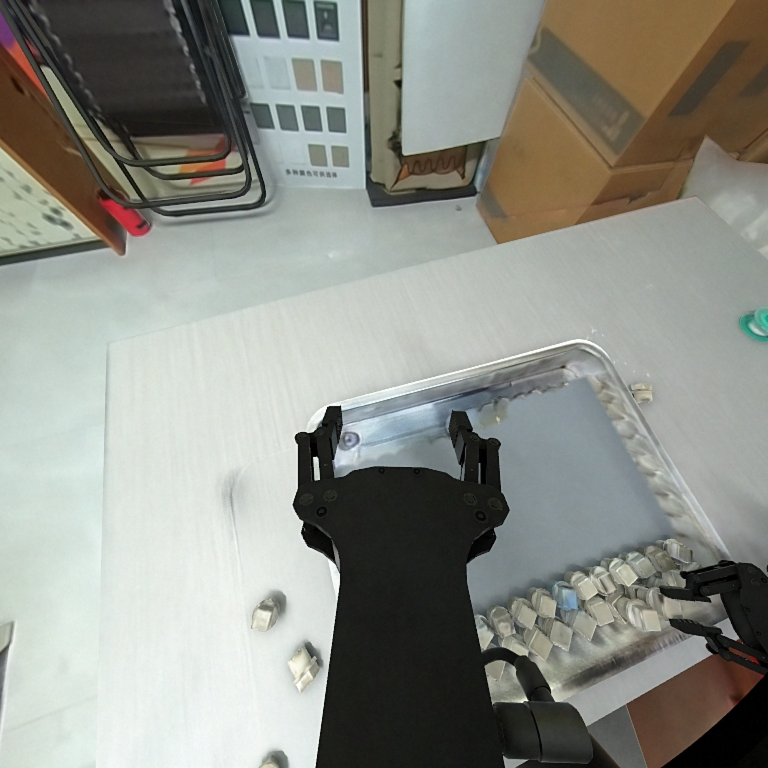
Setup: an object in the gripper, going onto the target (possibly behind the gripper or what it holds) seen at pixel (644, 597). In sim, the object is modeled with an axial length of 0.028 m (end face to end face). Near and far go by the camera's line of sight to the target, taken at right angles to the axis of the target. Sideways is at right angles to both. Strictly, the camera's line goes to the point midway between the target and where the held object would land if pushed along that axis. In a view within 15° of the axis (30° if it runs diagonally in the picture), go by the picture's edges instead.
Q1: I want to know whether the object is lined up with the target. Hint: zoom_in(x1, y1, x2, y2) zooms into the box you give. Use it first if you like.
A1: zoom_in(600, 540, 700, 640)
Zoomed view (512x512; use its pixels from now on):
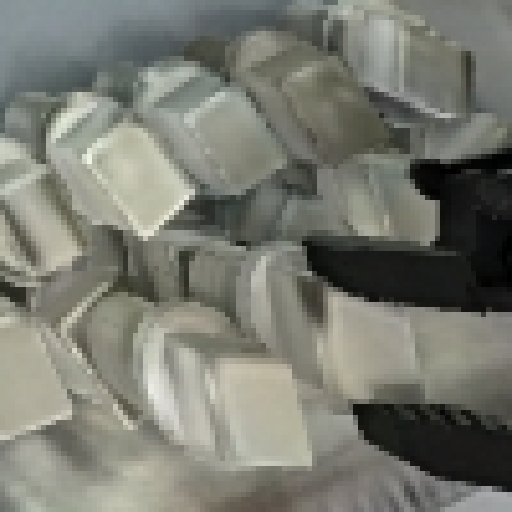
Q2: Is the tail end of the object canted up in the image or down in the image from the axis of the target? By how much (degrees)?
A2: up, 1 deg
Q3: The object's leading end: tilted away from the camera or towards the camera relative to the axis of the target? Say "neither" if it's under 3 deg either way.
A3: neither
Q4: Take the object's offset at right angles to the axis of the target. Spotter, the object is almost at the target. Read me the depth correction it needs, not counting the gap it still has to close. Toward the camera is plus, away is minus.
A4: -2.3 mm
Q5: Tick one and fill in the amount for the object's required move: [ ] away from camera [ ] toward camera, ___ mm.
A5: Away from camera, 2.3 mm
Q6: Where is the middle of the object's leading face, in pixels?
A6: (233, 296)
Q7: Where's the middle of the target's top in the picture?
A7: (228, 293)
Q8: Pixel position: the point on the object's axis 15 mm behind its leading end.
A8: (301, 321)
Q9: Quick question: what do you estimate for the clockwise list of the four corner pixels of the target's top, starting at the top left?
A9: (171, 245), (251, 239), (286, 342), (204, 349)
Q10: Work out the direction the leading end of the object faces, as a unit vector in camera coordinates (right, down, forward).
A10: [-0.03, 0.39, 0.92]
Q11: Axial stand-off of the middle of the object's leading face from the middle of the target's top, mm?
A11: 3.5 mm
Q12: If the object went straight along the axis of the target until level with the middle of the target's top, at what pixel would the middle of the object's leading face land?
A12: (217, 289)
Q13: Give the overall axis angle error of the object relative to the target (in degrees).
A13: 2 deg
